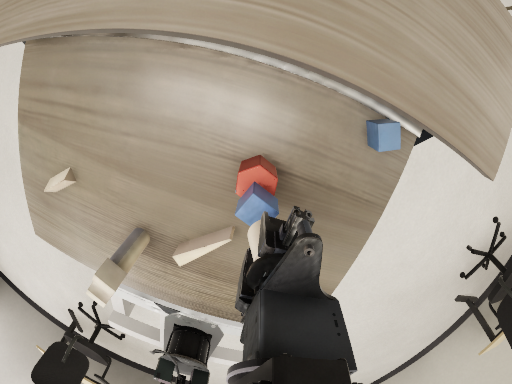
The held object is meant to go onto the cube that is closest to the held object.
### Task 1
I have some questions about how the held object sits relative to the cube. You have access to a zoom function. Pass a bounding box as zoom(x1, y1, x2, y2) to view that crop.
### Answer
zoom(200, 180, 320, 300)
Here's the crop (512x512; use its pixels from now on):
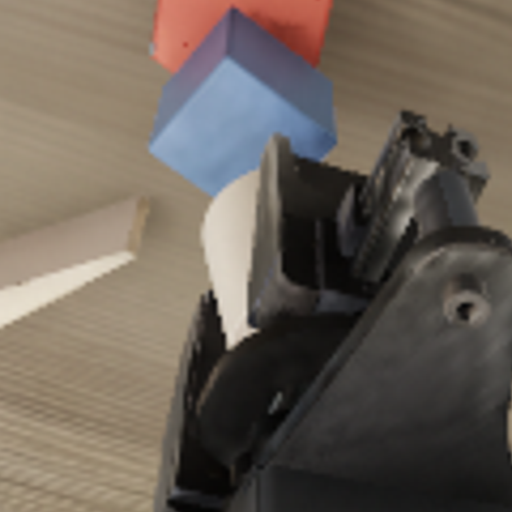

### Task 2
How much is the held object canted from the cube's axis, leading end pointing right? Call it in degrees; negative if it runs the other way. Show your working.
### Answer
Leading end at [280, 227]
10 mm back along its center line: [293, 263]
If it were straight, that would be at [280, 260]
The difference has a component of 12.8 px right
At about 5.7 px/mm, that's 12.8 / 5.7 = 2.2 mm
Its rear end leans asin(2.2 / 10) = 13° that way, so its leading end points left
Answer: -13

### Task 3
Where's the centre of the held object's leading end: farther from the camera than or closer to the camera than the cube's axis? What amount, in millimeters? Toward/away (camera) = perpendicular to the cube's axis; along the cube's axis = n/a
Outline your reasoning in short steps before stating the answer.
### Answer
Leading end at [280, 227], cube at [242, 148]
Gap along the axis ≈ 24.4 mm
Pushed straight on, it lands at [280, 160]
Its miss has a component of 11.6 px farther from the camera
Scale that way ≈ 4.19 px/mm
Offset = 11.6 / 4.19 = 2.8 mm
Answer: 2.8 mm farther
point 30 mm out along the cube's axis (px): [237, 231]
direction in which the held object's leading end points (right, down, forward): [-0.19, -0.48, 0.86]
